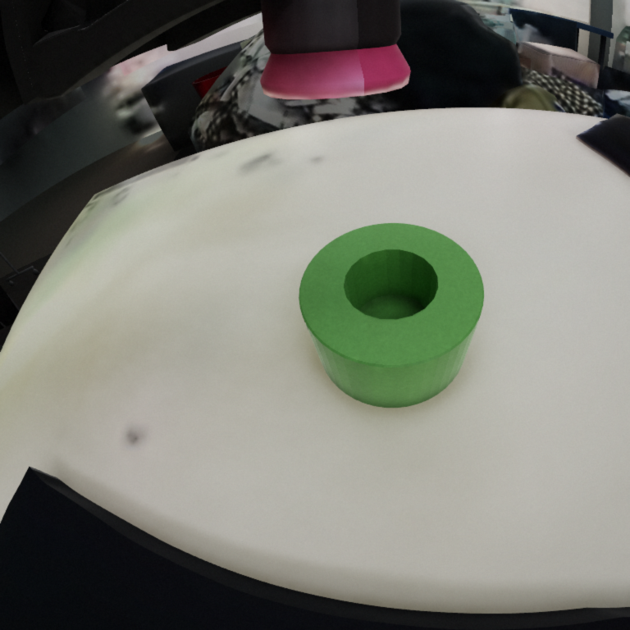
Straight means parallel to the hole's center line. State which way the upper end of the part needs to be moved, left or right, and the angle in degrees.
Left, 5 degrees

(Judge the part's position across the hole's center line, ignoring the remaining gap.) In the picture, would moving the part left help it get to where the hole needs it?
No

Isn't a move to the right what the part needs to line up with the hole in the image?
Yes

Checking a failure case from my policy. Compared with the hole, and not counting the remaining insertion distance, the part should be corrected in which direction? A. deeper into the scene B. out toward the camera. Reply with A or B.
A

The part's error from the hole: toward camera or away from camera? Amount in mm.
Toward camera, 2 mm.

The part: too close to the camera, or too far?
Too close
